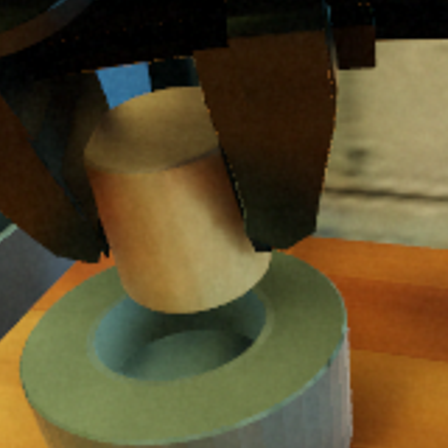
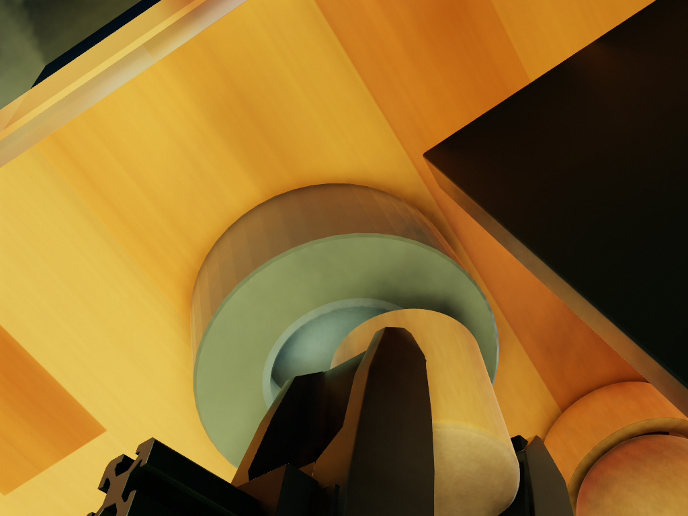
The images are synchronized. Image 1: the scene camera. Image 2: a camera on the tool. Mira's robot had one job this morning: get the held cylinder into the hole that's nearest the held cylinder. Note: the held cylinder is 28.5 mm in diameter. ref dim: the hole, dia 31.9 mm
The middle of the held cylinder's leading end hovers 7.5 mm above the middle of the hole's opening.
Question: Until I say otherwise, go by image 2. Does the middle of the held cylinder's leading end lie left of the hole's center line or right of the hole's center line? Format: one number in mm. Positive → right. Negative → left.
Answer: 10.1
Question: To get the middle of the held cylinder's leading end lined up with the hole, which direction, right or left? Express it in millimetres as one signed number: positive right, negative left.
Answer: -10.1
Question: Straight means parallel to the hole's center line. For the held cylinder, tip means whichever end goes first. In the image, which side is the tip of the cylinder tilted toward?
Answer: Right
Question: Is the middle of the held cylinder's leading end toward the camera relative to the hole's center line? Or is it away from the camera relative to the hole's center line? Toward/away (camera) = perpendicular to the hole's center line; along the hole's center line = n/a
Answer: toward
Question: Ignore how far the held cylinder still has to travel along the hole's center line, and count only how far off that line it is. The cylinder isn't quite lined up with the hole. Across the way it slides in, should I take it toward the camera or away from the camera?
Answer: away
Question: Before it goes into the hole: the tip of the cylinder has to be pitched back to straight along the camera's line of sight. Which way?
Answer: Away from the lens
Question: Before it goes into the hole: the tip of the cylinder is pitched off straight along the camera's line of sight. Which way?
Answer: Toward the lens
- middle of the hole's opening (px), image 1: [178, 324]
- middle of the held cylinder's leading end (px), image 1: [195, 260]
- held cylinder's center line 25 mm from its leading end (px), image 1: [167, 147]
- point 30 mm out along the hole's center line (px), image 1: [146, 175]
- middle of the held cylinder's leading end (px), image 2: [405, 370]
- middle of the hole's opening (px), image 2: [351, 377]
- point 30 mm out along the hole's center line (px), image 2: [387, 478]
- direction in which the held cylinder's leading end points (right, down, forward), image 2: [-0.08, -0.53, 0.84]
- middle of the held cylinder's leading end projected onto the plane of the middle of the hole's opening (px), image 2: [396, 349]
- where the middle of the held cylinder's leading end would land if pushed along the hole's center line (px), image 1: [201, 293]
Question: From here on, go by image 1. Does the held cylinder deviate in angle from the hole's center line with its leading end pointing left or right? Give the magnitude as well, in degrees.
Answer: right, 2.7 deg
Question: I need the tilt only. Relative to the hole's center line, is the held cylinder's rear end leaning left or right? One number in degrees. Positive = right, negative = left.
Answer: -2.7
